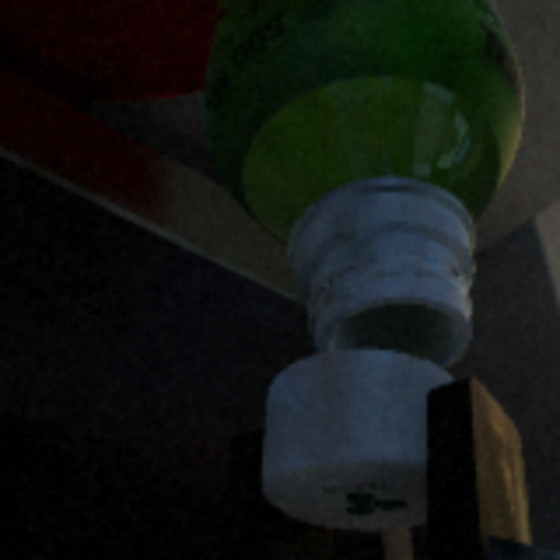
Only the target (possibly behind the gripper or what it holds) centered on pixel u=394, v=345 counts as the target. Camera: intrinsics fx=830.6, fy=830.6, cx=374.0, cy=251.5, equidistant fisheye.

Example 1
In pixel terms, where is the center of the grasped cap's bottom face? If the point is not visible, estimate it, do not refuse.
(365, 395)

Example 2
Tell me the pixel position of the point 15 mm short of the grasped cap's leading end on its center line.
(363, 485)

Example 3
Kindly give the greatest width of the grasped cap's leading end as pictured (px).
193 px

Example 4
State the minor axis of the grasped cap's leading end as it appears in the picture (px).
92 px

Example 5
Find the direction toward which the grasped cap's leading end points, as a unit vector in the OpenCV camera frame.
[0.01, -0.78, 0.62]

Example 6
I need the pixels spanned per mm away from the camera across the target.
3.6

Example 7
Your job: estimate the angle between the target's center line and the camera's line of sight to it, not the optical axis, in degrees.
55 deg

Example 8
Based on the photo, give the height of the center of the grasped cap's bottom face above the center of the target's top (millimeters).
7.5 mm

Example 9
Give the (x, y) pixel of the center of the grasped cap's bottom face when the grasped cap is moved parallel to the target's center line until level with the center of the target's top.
(361, 355)

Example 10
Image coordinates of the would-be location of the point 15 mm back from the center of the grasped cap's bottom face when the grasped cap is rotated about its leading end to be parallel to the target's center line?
(373, 482)

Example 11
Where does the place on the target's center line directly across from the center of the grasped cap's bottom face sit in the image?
(399, 384)

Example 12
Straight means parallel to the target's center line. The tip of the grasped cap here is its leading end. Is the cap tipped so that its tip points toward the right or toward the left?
Its tip points toward the right.

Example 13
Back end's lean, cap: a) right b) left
b

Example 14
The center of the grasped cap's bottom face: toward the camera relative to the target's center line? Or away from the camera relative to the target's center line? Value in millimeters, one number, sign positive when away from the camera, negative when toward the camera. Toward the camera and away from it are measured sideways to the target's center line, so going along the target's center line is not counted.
+2.0

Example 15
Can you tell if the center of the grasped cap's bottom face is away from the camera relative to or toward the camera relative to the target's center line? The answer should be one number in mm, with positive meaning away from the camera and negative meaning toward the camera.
+2.0
